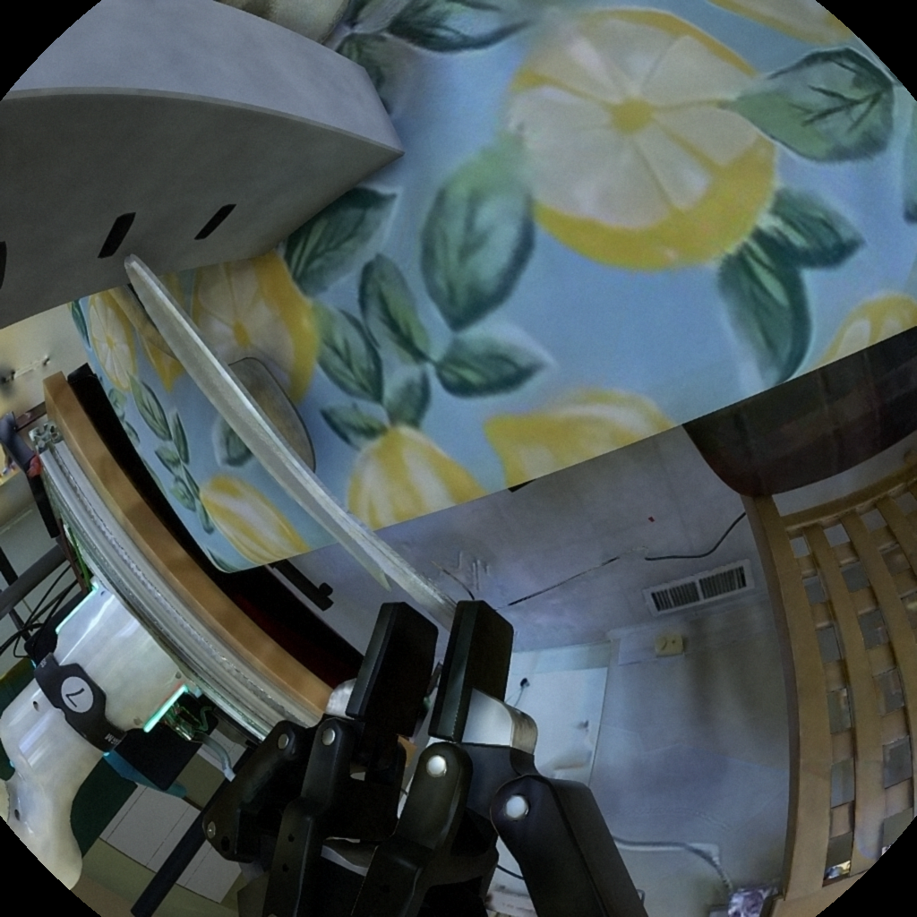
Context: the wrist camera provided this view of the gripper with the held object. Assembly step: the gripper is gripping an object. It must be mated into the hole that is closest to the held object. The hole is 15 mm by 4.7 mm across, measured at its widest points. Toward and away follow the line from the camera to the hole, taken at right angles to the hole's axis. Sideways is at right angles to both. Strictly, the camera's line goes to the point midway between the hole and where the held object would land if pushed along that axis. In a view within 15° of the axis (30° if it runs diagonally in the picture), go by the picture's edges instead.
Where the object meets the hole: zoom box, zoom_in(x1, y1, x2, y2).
zoom_in(0, 160, 330, 490)
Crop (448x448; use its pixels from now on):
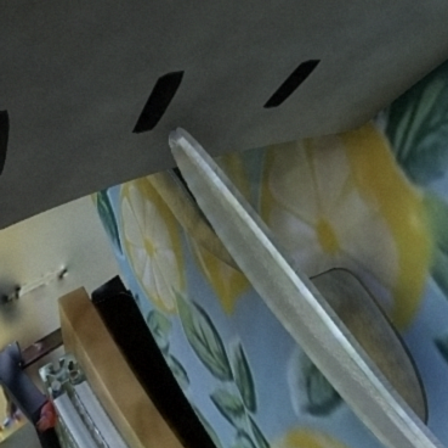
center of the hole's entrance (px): [157, 103]
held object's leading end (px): [171, 132]
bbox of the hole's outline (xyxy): [134, 73, 181, 131]
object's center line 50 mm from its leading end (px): [341, 353]
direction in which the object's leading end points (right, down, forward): [-0.55, -0.72, -0.43]
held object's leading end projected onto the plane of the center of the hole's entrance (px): [167, 119]
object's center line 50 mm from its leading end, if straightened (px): [284, 398]
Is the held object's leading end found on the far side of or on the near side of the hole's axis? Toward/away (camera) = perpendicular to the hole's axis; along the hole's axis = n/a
far side
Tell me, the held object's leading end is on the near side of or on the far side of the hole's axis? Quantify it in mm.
far side, 7.1 mm
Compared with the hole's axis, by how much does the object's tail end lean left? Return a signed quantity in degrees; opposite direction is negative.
-14
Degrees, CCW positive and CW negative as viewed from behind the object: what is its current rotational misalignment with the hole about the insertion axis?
8°
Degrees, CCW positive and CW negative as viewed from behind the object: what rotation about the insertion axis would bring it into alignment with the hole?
-8°
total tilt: 14°
